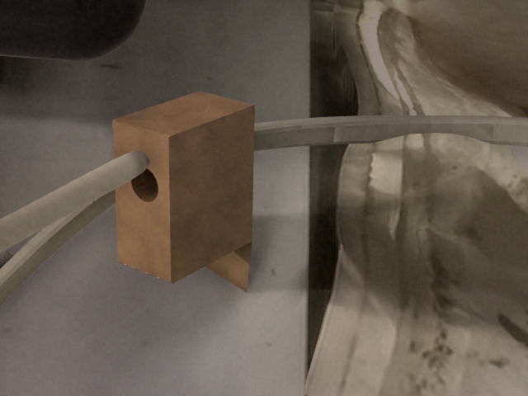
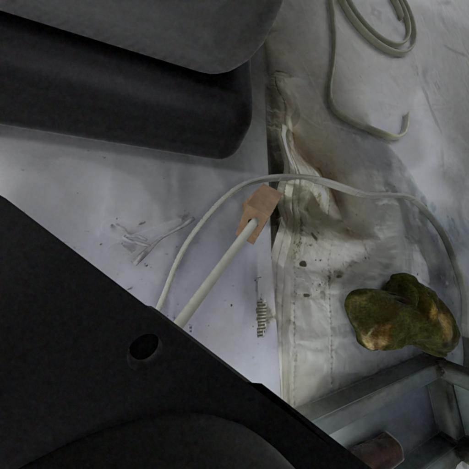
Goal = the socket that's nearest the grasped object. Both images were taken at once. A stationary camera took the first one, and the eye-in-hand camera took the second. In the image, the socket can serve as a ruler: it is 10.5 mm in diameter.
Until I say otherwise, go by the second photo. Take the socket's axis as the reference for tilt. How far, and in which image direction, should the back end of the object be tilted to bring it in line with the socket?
2° to the right
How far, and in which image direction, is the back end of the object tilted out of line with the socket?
2° to the left
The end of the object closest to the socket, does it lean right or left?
It leans right.
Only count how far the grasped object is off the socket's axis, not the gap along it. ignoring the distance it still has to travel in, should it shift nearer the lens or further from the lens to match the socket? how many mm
further from the lens, 8.8 mm
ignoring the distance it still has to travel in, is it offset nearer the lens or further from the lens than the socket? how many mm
nearer the lens, 8.8 mm
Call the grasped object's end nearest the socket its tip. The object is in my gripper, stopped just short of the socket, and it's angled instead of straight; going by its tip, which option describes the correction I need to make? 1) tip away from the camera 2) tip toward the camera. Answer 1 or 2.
1
